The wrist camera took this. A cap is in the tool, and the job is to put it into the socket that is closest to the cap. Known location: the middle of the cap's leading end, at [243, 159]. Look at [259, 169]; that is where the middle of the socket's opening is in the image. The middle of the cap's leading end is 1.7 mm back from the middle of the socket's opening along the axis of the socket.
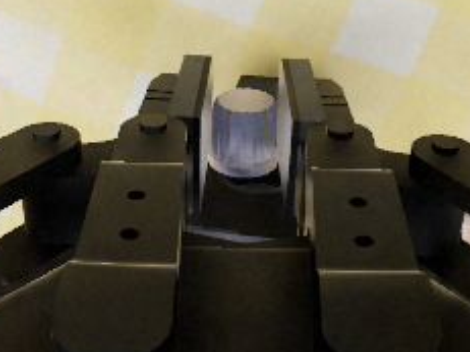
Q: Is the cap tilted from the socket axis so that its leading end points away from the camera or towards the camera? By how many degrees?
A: 0°
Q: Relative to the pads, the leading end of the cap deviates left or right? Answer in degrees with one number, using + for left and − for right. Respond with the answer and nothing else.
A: 0
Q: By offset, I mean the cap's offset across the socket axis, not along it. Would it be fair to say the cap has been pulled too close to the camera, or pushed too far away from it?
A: pushed
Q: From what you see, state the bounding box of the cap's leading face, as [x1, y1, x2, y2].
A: [208, 143, 278, 177]
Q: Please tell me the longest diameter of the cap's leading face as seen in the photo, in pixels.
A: 70
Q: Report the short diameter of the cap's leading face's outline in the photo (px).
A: 35
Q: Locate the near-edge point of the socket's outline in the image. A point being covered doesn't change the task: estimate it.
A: [258, 189]
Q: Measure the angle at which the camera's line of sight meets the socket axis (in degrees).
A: 59
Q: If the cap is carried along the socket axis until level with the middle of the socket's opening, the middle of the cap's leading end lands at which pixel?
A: [243, 165]
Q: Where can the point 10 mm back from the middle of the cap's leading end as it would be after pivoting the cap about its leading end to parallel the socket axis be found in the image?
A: [244, 123]
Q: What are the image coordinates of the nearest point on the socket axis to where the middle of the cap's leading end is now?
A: [259, 163]
